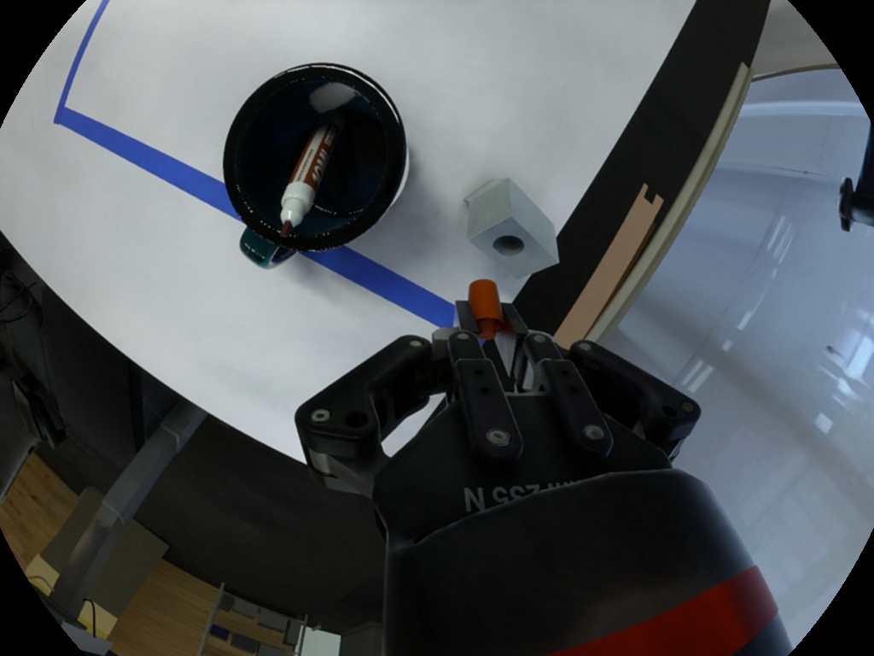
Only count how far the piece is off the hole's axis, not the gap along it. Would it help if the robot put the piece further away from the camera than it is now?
Yes
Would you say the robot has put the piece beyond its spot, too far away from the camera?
No
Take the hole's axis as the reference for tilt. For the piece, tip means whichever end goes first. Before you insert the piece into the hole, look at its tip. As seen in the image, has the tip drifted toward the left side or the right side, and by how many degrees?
The left side, 6 degrees
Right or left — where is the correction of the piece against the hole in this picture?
Right
